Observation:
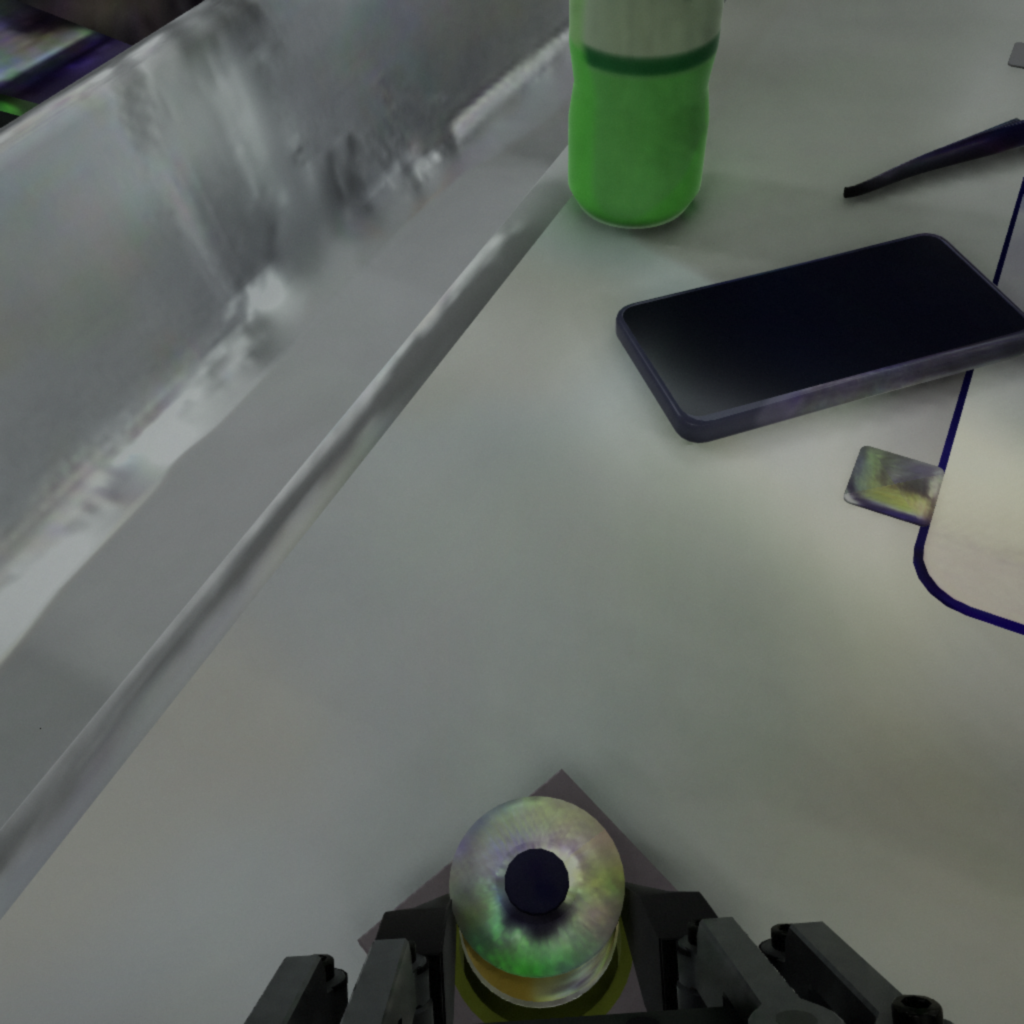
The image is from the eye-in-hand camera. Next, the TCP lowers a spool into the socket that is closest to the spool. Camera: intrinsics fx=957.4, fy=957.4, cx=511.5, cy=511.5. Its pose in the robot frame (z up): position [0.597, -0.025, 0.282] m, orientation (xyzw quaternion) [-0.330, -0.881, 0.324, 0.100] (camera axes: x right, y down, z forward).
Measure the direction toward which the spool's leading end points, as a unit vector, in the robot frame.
[0.00, -0.01, -1.00]
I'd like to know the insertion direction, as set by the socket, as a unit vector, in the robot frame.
[0.00, 0.00, -1.00]
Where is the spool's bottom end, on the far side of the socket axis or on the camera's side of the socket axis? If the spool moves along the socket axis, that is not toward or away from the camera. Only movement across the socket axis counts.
Camera's side
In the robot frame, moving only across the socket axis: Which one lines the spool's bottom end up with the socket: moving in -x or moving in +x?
-x
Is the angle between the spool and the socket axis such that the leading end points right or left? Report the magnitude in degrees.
0°
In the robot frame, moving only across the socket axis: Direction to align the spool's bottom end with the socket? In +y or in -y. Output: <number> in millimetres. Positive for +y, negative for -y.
-2
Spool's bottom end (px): [538, 920]
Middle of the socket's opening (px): [539, 937]
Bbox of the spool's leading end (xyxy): [459, 842, 618, 1007]
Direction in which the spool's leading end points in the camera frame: [0.04, 0.63, 0.77]
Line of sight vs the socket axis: 16°
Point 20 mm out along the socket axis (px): [538, 912]
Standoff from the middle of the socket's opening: 24 mm
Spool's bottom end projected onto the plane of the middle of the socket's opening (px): [540, 949]
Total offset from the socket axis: 3 mm
